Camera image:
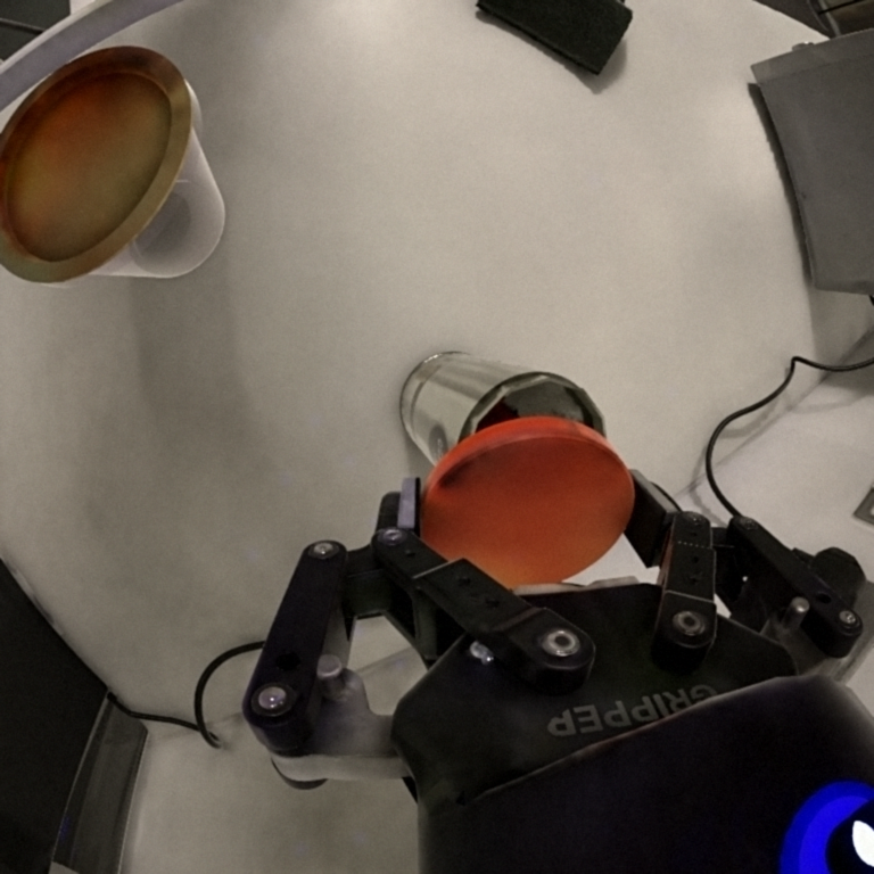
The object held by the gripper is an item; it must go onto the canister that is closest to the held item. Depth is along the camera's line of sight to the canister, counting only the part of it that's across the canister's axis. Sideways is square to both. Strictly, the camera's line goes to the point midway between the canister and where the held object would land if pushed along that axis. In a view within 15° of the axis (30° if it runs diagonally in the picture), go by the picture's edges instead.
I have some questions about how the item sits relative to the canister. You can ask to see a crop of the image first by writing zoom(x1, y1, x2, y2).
zoom(290, 270, 750, 730)
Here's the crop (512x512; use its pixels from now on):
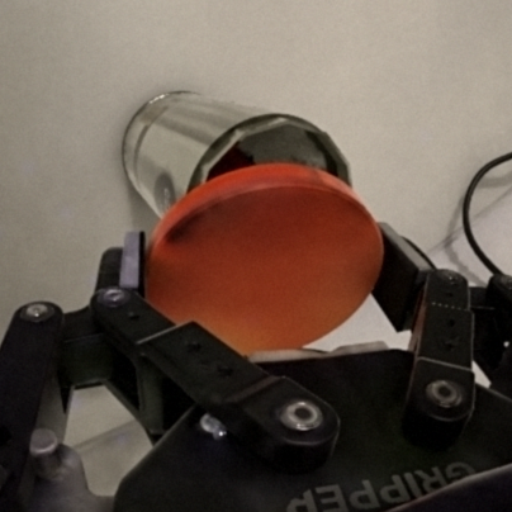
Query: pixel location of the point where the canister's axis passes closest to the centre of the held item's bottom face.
(316, 233)
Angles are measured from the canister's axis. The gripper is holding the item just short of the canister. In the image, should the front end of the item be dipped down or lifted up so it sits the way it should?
down
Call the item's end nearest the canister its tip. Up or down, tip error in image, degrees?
Up 23°
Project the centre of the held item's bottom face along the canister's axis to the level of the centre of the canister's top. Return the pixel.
(232, 238)
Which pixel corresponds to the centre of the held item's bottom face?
(262, 264)
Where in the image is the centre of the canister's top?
(281, 212)
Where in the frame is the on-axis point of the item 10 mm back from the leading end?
(267, 286)
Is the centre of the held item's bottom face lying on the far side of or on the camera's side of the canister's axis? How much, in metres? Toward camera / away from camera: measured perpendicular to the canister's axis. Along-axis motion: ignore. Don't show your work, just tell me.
Camera's side, 0.011 m
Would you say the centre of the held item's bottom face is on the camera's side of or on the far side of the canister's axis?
Camera's side
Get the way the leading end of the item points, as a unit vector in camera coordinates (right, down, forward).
[-0.03, -0.56, 0.83]
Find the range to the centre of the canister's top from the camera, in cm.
18.3 cm
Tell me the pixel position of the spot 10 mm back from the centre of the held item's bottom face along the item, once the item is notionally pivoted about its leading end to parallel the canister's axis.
(276, 276)
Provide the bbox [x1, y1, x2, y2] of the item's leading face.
[144, 163, 371, 336]
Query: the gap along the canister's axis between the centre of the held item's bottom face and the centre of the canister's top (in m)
0.025 m
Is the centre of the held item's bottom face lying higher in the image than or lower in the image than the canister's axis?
Lower
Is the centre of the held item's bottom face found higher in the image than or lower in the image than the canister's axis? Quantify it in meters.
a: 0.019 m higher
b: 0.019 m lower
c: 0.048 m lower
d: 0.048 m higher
b
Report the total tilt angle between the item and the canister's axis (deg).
23°
